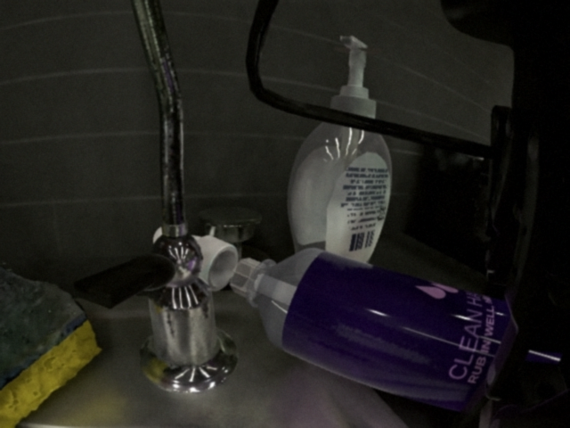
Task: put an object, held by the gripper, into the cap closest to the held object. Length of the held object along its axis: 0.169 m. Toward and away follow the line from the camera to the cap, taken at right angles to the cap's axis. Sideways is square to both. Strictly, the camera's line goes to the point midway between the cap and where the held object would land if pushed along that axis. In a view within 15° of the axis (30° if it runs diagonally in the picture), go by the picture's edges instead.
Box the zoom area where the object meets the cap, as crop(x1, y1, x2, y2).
crop(170, 170, 350, 350)
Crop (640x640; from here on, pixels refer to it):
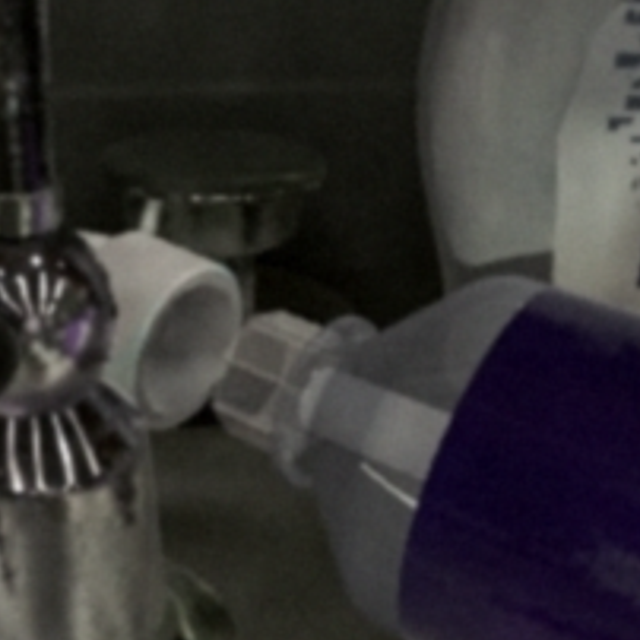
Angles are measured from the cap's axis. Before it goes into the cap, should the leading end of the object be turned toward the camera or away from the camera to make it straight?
toward
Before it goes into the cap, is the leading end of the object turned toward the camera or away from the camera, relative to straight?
away
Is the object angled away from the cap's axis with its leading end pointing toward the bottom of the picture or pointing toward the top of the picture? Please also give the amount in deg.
1° down
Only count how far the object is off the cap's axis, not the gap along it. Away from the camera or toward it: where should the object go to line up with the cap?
Toward it
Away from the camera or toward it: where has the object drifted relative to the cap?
Away from it
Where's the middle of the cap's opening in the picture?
(189, 349)
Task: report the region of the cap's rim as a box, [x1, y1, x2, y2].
[141, 282, 233, 412]
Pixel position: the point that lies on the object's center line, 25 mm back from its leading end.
(409, 437)
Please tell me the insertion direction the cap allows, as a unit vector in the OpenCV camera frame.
[-0.86, -0.26, 0.43]
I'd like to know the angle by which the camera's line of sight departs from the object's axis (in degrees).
59
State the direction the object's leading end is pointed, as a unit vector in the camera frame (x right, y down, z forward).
[-0.86, -0.23, 0.46]
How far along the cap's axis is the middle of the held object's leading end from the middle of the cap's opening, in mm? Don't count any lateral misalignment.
9.5 mm
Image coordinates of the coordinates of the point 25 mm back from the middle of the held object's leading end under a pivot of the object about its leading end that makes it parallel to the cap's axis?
(410, 441)
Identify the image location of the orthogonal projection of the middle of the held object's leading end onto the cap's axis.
(242, 374)
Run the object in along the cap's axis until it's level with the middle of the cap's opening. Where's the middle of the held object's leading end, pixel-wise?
(202, 347)
